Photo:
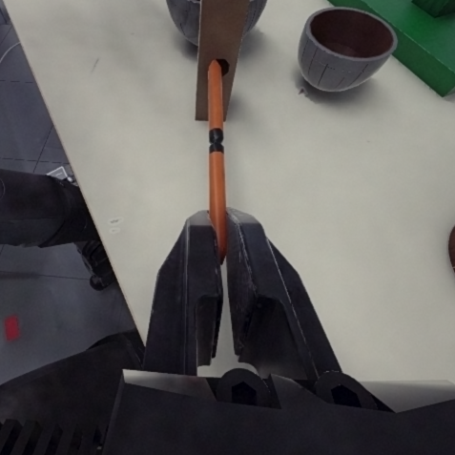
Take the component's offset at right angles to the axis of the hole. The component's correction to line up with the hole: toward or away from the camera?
Away
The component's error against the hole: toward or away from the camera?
Toward
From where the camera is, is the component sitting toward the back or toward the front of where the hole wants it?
front
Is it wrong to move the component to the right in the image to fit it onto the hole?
No
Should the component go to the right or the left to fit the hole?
It should go to the right.
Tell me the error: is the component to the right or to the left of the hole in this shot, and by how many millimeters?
To the left, 3 millimeters
